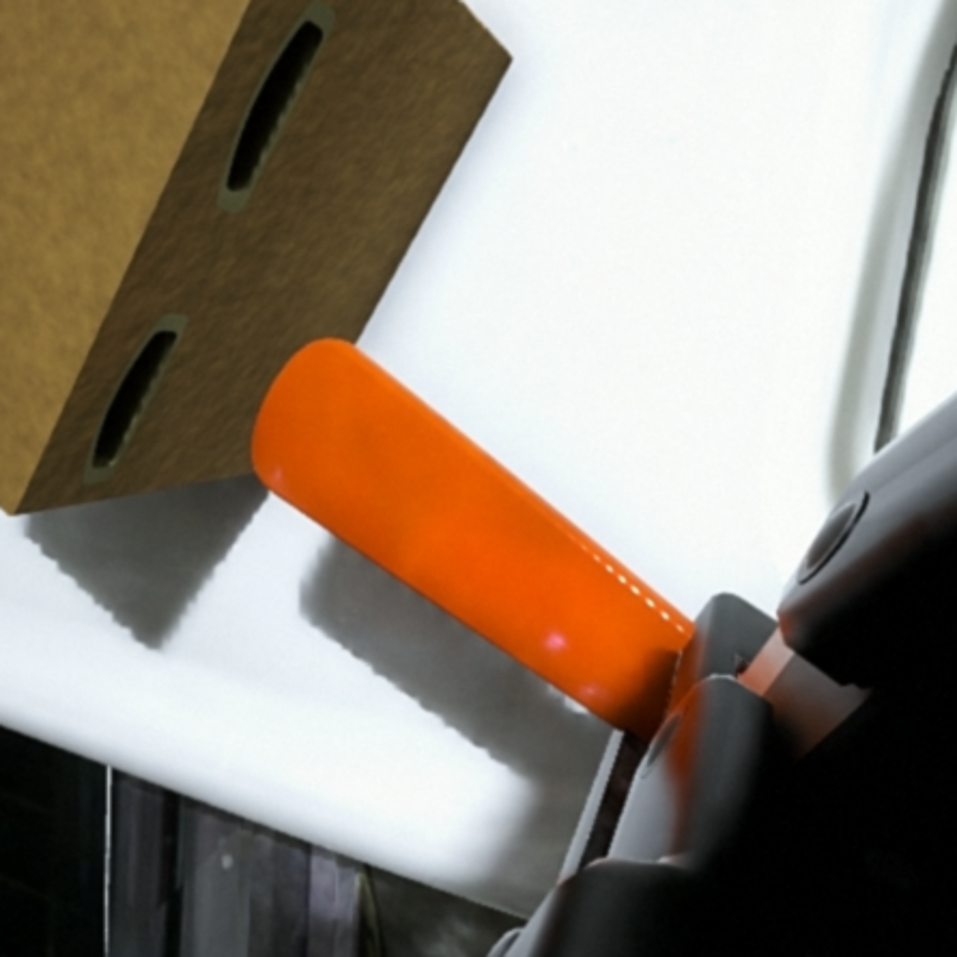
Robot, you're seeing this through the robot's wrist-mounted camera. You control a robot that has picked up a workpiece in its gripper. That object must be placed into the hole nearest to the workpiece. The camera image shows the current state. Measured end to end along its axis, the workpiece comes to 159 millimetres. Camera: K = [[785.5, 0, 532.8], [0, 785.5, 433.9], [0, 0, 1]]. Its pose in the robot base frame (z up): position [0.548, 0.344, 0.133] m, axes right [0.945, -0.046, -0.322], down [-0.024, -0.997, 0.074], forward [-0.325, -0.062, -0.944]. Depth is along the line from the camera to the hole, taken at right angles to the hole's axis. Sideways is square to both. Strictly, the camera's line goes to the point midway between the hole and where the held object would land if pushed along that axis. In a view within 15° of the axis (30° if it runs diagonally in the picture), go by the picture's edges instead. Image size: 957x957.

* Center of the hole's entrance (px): (129, 401)
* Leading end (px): (273, 392)
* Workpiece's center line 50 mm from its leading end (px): (582, 622)
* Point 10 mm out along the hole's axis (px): (177, 441)
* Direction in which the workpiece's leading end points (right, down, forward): [-0.80, -0.56, 0.21]
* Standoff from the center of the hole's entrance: 19.5 mm
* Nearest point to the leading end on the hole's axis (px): (225, 481)
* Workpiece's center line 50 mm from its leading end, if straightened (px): (577, 629)
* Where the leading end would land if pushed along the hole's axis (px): (172, 313)
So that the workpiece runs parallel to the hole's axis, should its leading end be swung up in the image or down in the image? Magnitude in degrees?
Up, 1.2°
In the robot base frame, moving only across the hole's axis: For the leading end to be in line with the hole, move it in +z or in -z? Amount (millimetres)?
+z, 0.1 mm
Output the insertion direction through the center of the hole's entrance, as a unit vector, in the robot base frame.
[-0.81, 0.59, 0.00]
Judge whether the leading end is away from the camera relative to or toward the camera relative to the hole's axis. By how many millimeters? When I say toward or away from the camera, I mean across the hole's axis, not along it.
Toward, 6.7 mm
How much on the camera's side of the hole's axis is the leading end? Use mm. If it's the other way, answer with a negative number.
6.7
